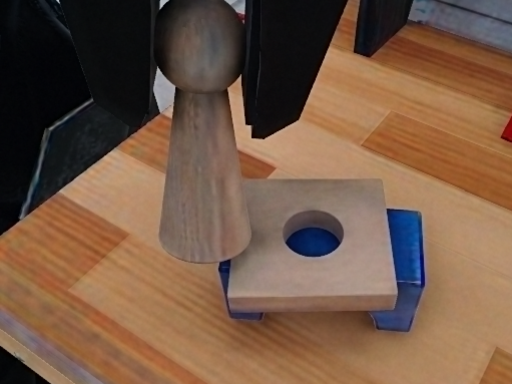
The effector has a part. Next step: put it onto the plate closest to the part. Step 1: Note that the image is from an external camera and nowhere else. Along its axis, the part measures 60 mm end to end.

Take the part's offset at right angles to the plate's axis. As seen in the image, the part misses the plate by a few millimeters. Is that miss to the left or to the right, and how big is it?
To the left, 29 mm
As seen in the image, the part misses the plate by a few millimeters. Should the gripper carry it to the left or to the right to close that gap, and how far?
To the right, 29 mm
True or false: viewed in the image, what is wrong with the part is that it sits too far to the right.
False
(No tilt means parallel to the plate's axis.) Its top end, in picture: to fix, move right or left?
left
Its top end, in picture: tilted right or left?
right
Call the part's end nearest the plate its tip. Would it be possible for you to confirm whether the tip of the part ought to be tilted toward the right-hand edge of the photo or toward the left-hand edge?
It ought to be tilted toward the right-hand edge.
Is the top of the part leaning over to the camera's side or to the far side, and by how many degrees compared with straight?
To the far side, 13 degrees.
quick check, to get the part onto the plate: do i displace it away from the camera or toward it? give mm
away from the camera, 4 mm
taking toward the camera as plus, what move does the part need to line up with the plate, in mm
-4 mm
